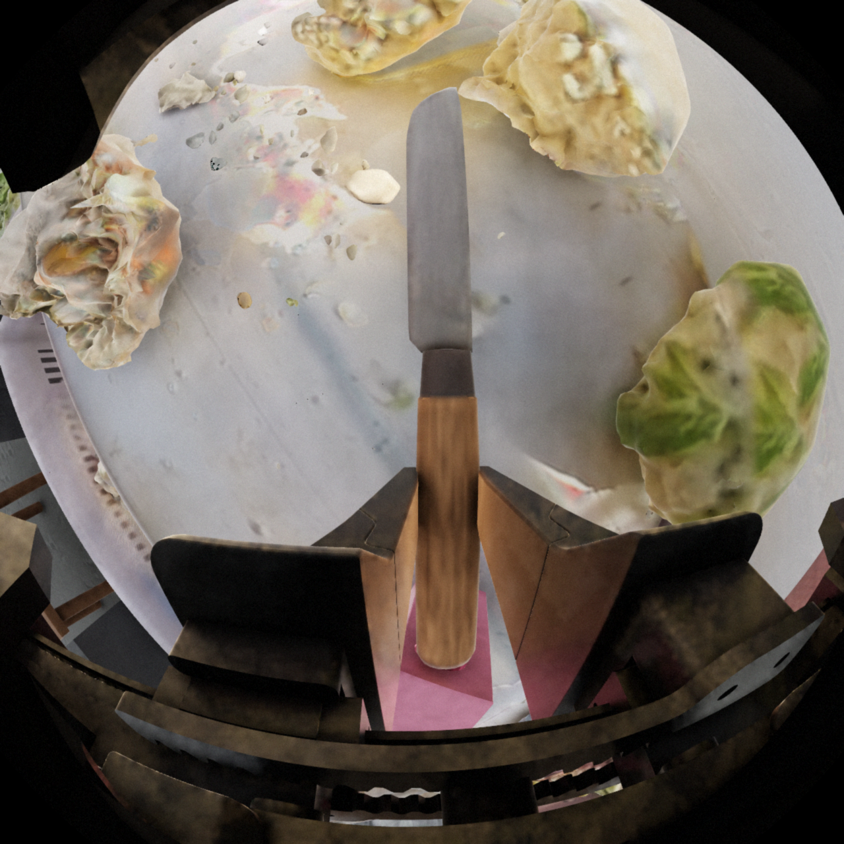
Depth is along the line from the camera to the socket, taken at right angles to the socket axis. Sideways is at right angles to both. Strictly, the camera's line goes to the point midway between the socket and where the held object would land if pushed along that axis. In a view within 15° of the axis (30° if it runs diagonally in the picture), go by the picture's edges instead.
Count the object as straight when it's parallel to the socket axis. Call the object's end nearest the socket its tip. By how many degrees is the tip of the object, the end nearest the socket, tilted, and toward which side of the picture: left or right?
21° to the right

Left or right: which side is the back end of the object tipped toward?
Left

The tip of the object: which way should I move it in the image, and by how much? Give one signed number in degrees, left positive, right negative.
21°

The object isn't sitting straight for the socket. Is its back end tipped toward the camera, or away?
Toward

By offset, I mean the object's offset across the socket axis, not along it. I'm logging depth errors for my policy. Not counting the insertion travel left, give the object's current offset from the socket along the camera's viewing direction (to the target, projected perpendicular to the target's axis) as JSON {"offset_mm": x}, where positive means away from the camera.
{"offset_mm": -7}
